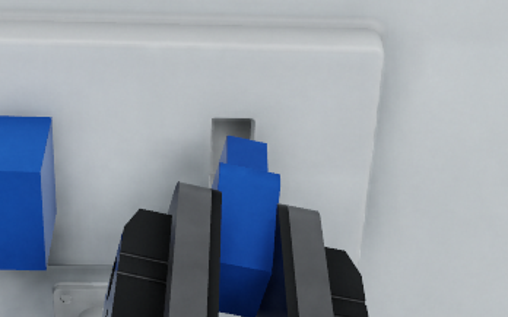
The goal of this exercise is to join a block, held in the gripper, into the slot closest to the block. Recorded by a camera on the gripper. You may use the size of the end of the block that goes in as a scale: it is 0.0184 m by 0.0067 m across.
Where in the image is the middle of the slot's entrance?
[231, 164]

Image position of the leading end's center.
[233, 182]

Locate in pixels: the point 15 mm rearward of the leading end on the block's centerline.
[233, 242]

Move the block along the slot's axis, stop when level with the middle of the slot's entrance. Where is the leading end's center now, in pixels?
[232, 141]

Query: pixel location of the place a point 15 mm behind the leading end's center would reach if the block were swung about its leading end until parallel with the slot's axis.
[234, 241]

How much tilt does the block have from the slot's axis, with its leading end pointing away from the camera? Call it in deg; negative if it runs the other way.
-1

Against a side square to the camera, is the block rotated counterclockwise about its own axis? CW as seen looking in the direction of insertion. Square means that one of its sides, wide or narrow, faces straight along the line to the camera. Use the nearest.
No

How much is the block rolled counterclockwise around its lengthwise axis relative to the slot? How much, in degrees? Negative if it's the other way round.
-13

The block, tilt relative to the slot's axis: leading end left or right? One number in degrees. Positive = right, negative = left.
1

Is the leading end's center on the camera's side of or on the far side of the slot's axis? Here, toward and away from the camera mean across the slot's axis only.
Camera's side

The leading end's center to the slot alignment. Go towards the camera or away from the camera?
Away
